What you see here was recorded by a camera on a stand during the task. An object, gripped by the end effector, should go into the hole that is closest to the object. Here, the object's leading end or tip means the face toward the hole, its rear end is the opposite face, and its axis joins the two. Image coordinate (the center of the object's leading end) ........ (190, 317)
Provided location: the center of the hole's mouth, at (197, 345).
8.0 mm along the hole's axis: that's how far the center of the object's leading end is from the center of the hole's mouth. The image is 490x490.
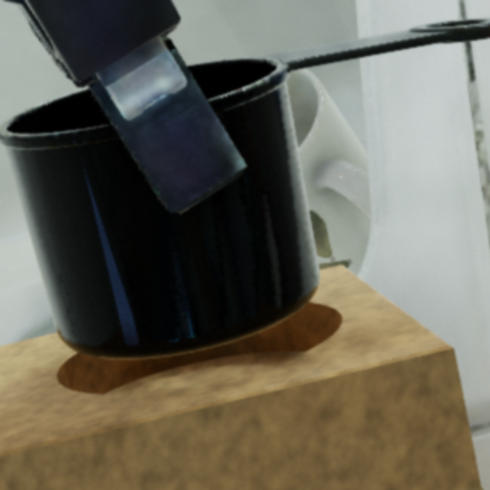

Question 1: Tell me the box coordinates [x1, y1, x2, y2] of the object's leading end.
[67, 275, 316, 363]

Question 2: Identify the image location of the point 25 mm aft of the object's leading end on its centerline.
(170, 227)

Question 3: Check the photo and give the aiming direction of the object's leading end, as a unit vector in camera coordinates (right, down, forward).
[0.23, 0.95, 0.21]

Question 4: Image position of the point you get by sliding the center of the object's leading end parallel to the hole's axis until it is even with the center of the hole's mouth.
(197, 345)

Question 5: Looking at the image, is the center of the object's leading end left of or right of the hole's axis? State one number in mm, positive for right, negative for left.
-0.2

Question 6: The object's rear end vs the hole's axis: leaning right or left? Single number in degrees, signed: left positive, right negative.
0.4

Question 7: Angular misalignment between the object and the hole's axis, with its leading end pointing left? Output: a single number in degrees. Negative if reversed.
-0.4

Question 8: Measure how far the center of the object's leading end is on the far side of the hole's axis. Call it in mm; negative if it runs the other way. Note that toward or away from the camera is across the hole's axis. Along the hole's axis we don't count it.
-0.6

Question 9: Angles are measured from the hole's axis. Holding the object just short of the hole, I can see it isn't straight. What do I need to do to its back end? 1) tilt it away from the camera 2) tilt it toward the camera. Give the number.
1

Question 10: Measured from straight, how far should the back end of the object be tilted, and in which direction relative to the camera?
2.9°, away from the camera
